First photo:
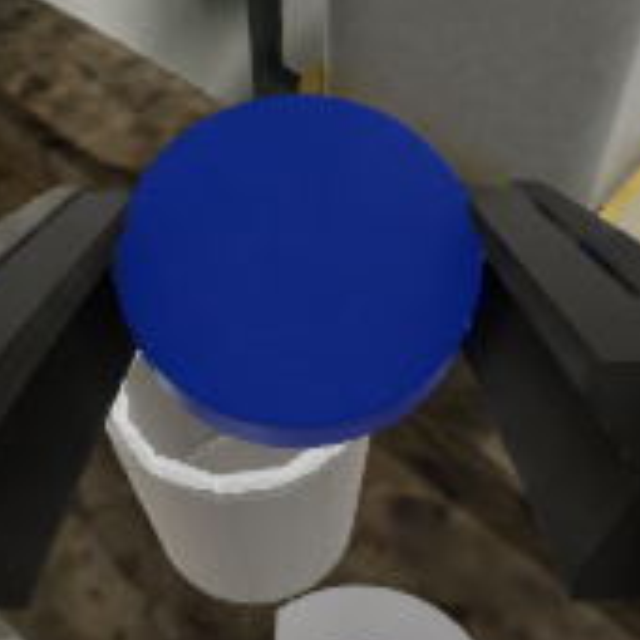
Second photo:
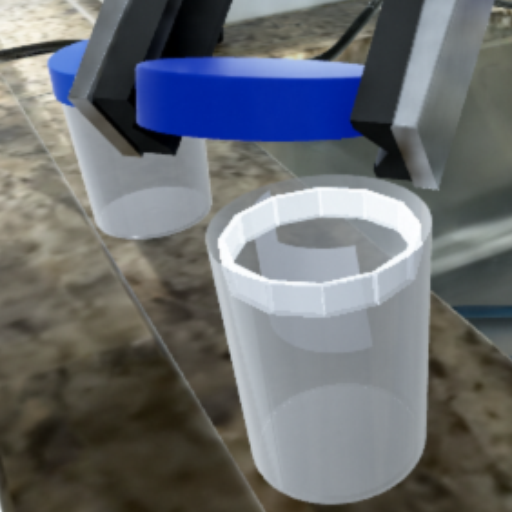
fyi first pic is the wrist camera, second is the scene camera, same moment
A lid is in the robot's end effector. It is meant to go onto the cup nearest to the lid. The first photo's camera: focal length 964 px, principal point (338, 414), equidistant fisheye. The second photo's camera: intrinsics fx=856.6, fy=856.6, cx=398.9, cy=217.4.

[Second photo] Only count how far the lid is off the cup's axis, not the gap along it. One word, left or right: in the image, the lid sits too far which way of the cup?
left
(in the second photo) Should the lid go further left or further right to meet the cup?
right
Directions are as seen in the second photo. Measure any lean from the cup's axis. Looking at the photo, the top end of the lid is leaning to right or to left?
right
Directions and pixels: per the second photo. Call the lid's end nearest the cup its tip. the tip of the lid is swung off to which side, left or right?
left
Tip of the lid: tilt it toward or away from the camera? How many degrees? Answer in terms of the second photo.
Away, 14°
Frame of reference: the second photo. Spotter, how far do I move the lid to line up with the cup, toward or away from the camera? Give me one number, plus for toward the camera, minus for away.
+4.9 mm
